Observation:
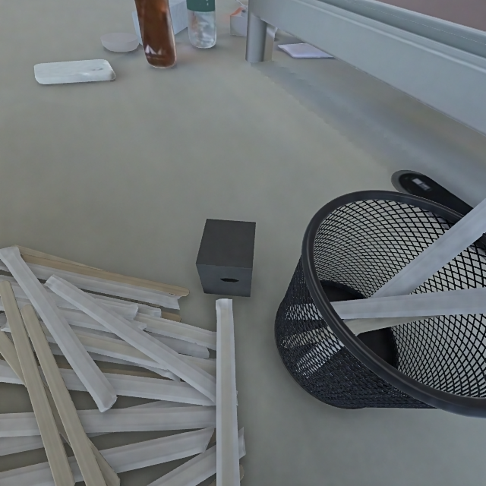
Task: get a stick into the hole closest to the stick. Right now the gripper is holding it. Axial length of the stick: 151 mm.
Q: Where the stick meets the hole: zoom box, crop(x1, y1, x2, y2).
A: crop(160, 270, 280, 390)
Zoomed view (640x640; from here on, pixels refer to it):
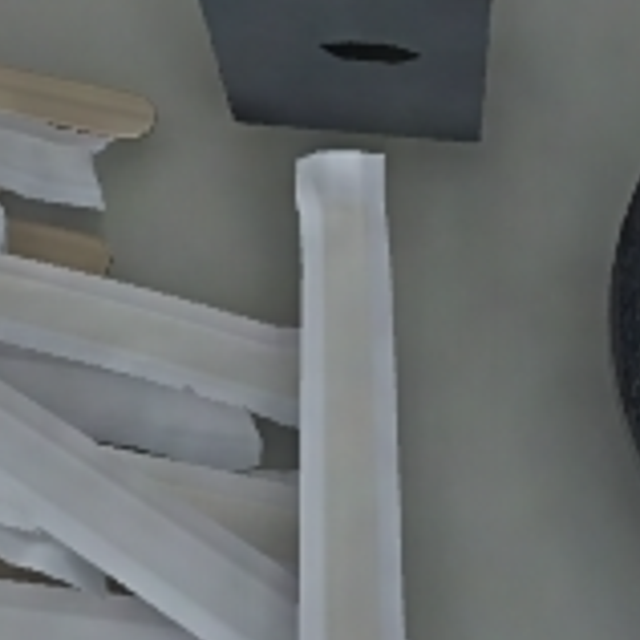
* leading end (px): (341, 153)
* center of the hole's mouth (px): (368, 52)
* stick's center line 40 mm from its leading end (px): (346, 523)
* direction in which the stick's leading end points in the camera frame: [-0.06, -0.81, 0.59]
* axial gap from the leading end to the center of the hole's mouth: 14.2 mm
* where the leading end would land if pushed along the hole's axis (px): (356, 48)
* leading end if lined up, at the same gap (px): (354, 156)

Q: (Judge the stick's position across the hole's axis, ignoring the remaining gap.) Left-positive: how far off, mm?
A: 1.7 mm

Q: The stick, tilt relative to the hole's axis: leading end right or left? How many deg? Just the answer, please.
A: left, 9°
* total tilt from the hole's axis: 9°
